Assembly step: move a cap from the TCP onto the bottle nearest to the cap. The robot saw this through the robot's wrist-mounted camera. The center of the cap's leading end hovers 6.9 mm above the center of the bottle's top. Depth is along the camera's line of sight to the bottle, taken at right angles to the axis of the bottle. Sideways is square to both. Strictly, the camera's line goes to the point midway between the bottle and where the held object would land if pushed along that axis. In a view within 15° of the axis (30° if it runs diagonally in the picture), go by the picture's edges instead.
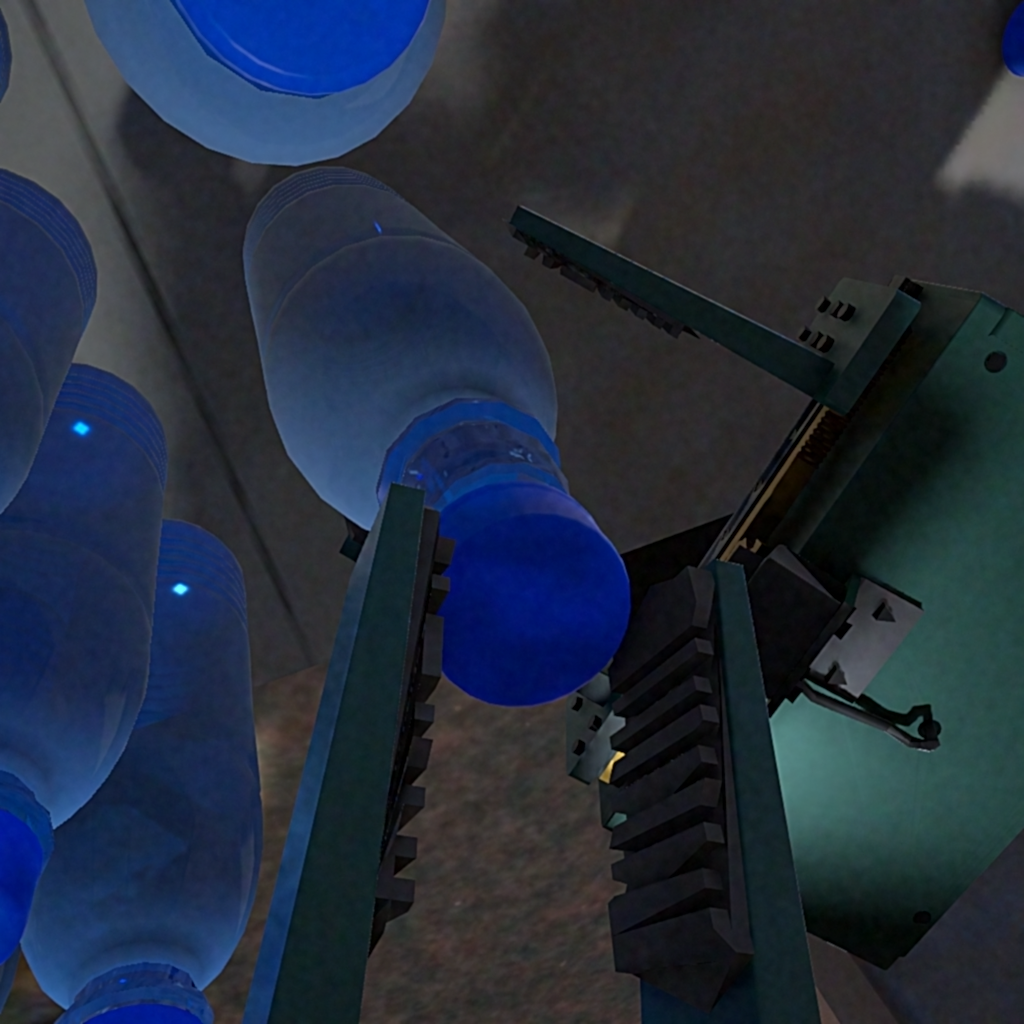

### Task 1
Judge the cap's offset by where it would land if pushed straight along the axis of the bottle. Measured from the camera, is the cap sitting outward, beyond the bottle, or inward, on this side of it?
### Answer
Outward

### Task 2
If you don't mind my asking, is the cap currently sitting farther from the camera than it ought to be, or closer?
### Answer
farther

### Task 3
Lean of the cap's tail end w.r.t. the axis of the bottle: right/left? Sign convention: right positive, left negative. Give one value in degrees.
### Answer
0

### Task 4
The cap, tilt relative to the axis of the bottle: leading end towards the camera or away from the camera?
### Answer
away

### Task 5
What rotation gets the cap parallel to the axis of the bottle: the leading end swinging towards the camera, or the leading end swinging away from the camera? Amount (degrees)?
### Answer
8 degrees towards

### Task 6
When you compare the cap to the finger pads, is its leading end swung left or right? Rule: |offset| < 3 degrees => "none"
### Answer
left

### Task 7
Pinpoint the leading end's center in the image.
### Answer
(508, 575)

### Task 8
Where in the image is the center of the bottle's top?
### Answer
(500, 535)

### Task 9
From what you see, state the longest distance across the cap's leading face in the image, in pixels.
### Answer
201

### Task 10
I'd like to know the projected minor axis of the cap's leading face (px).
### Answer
176

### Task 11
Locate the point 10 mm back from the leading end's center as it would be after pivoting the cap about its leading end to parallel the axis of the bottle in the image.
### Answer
(530, 614)
